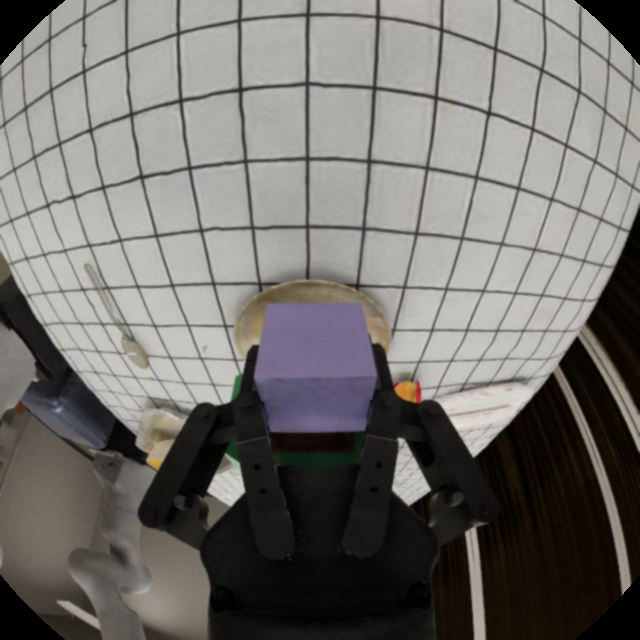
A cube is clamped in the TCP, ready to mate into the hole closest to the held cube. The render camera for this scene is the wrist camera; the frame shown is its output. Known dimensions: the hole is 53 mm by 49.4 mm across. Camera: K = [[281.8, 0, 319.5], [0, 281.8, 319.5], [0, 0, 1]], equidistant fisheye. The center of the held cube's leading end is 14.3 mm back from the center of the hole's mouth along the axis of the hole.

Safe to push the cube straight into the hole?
No. Move the cube 8.0 mm left and 1.8 mm to the near side. Then guide it straight in.
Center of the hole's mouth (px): (304, 412)
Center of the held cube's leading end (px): (317, 397)
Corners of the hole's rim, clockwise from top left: (265, 379), (344, 379), (350, 448), (257, 448)
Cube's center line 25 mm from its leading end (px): (317, 369)
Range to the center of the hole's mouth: 17.4 cm
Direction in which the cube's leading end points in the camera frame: [-0.01, 0.76, 0.65]
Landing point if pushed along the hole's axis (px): (317, 409)
